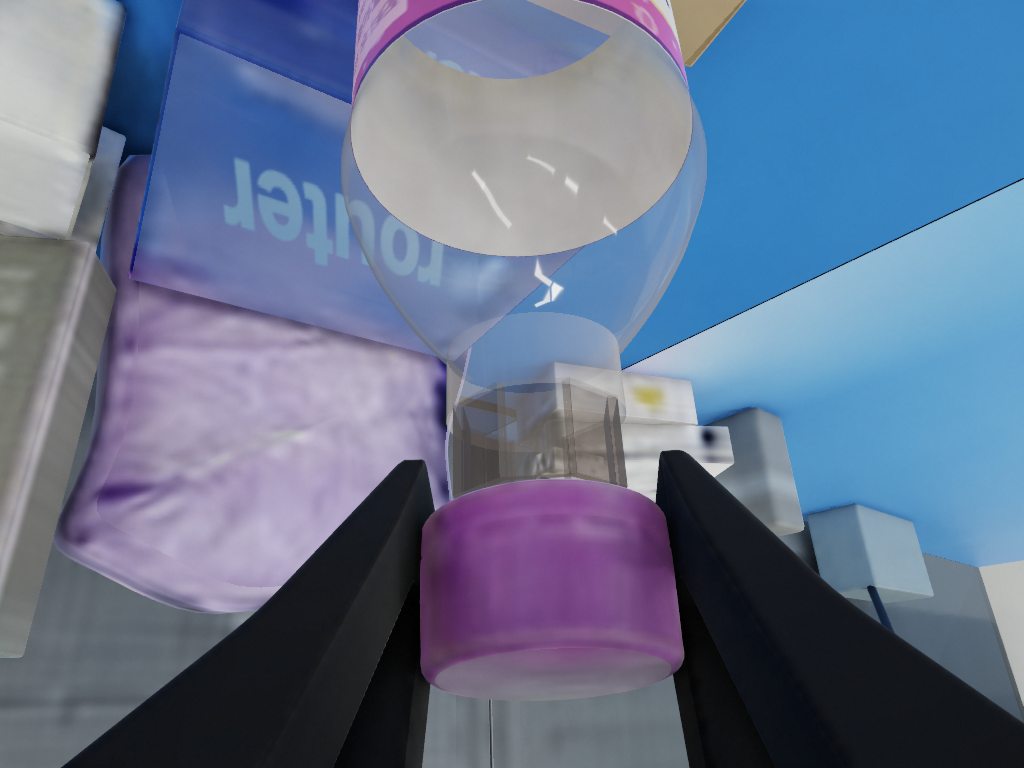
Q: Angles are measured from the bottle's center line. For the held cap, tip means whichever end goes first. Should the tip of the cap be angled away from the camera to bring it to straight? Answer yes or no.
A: no
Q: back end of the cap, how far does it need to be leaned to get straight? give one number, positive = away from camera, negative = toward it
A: +9°
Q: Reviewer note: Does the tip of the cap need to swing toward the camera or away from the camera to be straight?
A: The tip needs to swing 9° toward the camera.
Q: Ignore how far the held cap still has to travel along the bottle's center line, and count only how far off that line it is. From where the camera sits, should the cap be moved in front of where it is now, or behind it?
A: behind
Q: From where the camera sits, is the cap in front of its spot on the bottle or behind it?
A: in front
